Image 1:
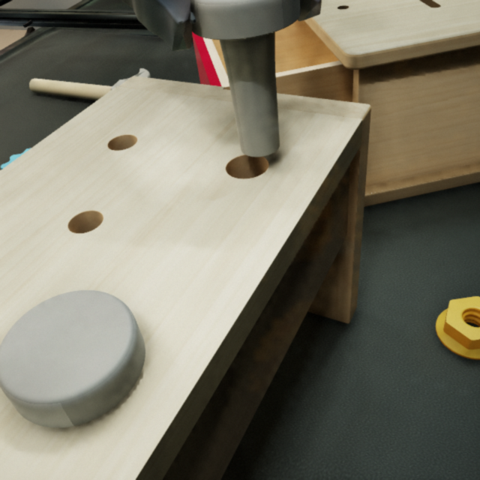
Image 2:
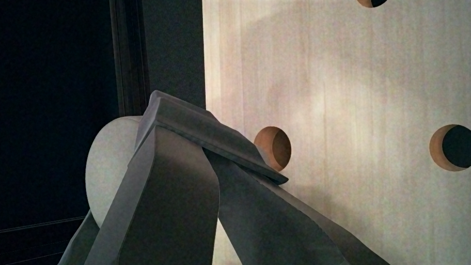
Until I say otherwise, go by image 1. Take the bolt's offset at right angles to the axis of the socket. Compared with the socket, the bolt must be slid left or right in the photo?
Left

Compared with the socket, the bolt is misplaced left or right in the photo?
Right

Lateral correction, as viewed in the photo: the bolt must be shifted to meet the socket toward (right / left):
Left

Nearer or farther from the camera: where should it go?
nearer

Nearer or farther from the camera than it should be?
farther

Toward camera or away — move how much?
3 mm toward the camera.
